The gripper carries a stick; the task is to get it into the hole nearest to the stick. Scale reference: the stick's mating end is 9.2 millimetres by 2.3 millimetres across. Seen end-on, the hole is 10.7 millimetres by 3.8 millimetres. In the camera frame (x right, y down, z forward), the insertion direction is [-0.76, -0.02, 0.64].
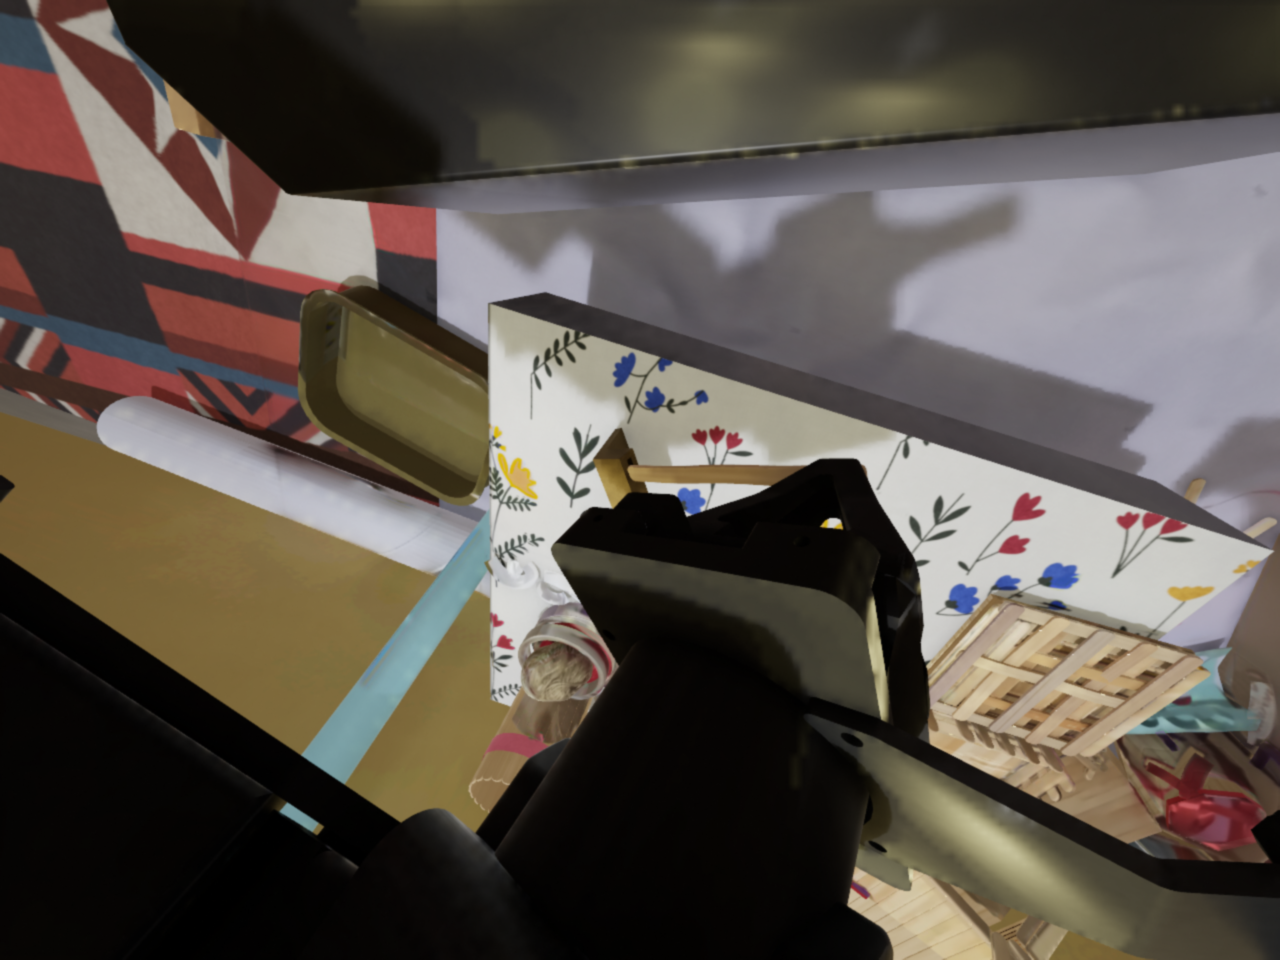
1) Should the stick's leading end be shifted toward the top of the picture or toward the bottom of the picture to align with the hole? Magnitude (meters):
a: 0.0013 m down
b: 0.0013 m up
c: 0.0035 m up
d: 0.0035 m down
c

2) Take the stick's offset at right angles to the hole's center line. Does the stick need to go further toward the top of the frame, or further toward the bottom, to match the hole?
Further toward the top

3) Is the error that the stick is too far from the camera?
No

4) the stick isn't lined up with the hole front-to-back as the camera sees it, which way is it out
forward, toward the camera

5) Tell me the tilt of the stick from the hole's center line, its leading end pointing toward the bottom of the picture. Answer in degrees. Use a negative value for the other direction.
0
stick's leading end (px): [630, 473]
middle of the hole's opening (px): [631, 466]
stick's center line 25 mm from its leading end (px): [668, 473]
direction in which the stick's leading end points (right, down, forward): [-0.77, -0.02, 0.64]
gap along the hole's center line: 0.0133 m
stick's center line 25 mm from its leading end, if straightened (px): [668, 473]
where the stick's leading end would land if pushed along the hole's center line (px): [611, 473]
